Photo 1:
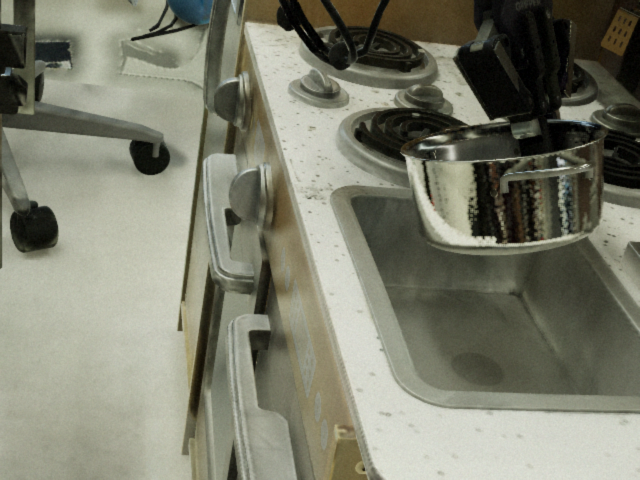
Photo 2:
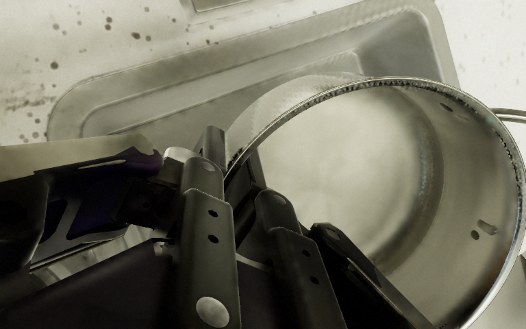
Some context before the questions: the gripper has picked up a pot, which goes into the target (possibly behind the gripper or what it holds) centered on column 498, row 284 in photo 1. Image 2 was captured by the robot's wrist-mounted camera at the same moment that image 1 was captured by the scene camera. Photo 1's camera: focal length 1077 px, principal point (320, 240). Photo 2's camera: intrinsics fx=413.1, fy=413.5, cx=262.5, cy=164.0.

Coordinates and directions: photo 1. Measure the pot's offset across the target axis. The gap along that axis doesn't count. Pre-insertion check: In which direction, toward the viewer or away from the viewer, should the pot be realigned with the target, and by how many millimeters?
Toward the viewer, 17.5 mm
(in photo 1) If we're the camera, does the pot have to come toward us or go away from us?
toward us
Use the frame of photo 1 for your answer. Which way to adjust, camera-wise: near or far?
Near.
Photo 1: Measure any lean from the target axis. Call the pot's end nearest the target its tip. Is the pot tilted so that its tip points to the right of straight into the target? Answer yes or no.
yes
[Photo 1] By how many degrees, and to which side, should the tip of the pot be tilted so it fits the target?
20° to the left
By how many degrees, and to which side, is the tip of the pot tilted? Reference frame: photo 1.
20° to the right
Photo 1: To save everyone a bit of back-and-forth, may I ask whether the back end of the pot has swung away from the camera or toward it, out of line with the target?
Away
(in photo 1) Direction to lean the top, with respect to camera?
Toward the camera.
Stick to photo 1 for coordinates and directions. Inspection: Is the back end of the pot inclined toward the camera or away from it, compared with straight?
The back end is inclined 10° away from the camera.
